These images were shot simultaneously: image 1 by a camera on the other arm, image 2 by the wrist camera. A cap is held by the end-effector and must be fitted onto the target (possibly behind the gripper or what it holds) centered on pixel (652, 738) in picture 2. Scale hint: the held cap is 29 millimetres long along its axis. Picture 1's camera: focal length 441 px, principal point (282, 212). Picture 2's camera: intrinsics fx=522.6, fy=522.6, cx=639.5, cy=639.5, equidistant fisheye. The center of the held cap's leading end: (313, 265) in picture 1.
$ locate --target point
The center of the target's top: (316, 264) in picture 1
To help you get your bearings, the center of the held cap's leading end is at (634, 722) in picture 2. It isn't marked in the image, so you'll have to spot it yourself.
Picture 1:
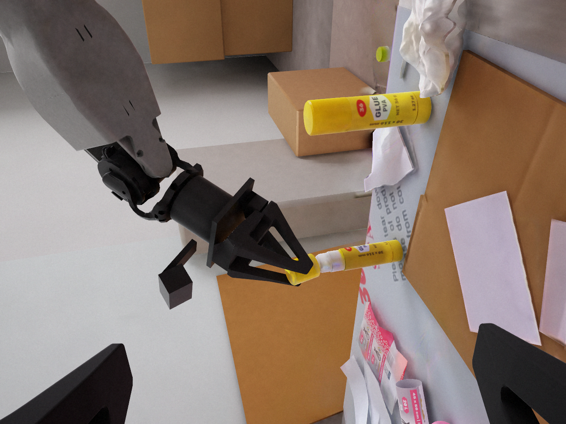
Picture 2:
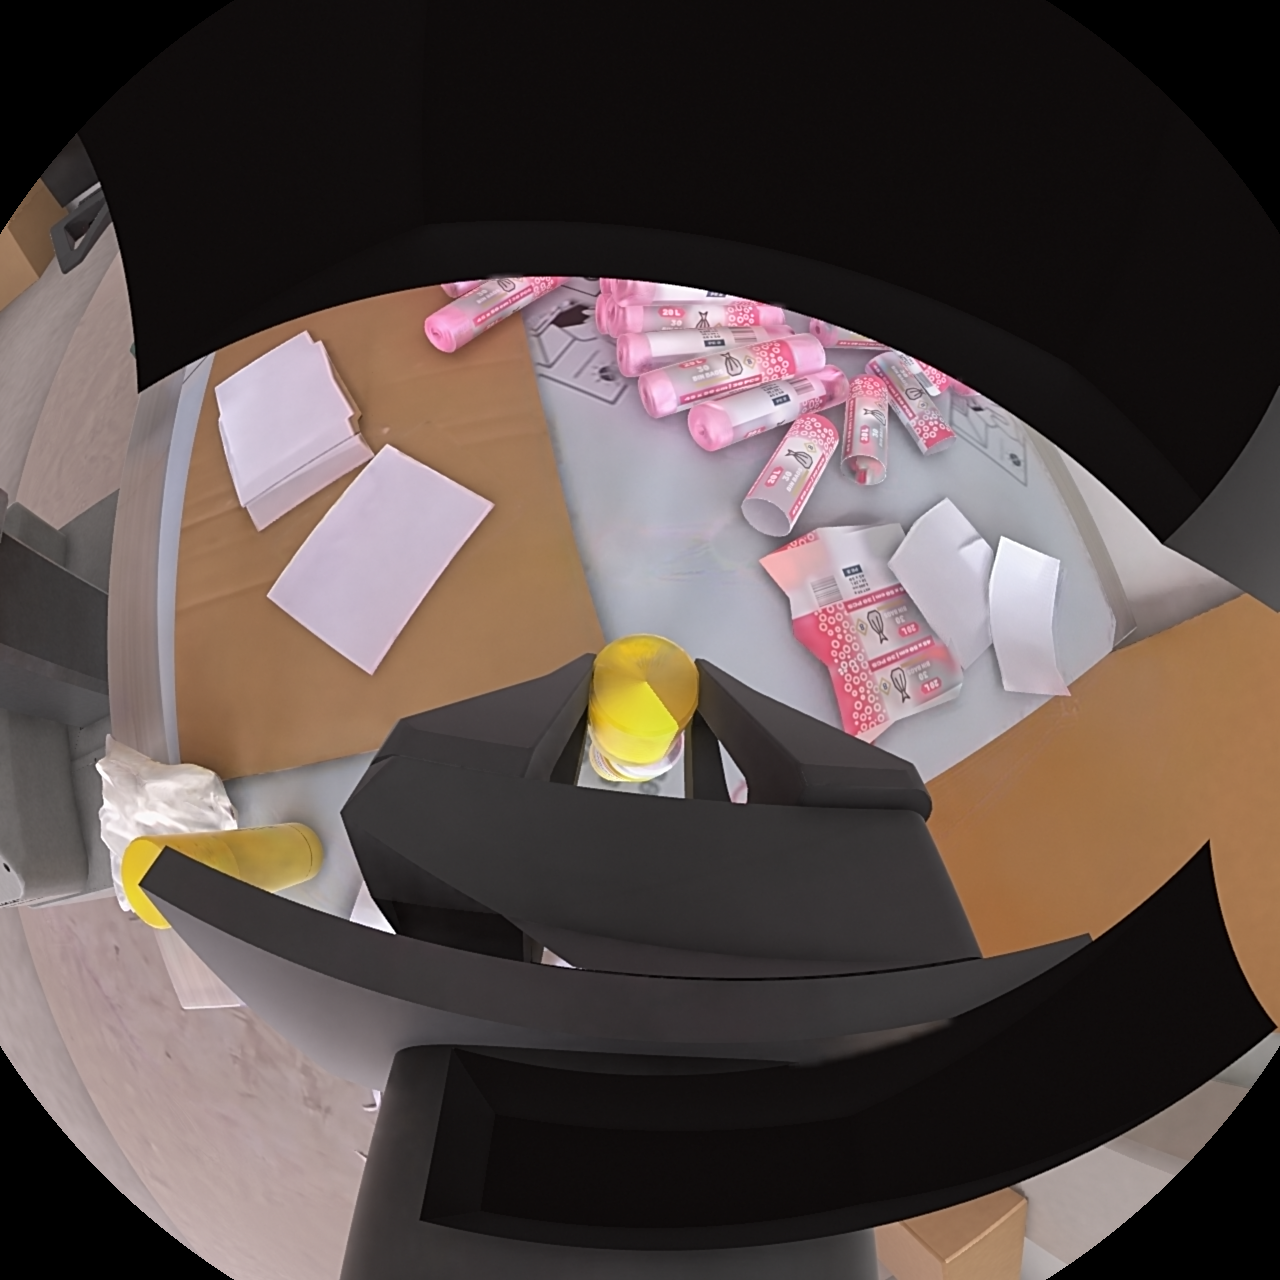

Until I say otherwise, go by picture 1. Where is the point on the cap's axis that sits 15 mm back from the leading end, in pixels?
(301, 269)
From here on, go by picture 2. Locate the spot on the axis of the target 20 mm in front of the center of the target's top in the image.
(666, 732)
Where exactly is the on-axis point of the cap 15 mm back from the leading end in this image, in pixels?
(639, 703)
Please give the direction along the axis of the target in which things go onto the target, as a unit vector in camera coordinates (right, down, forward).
[-0.16, 0.26, 0.95]
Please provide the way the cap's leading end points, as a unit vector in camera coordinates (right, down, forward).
[-0.10, 0.47, 0.88]
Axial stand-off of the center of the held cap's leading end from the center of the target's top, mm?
5.3 mm
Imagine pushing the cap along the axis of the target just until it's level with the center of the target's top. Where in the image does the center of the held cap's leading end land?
(631, 724)
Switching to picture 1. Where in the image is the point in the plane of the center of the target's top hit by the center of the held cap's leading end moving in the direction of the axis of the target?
(318, 264)
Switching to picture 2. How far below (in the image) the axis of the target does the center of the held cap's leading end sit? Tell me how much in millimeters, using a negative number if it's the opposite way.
-4.0
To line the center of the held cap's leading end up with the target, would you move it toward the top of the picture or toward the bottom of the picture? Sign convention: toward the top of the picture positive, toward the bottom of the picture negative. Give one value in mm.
-4.0
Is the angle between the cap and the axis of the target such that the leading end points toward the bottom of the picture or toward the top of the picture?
Down
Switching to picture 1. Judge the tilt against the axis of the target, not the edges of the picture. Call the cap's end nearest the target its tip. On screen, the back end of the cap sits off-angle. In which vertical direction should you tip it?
Up
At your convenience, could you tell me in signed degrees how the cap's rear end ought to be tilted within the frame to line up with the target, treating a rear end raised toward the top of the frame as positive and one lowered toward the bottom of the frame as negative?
+9°
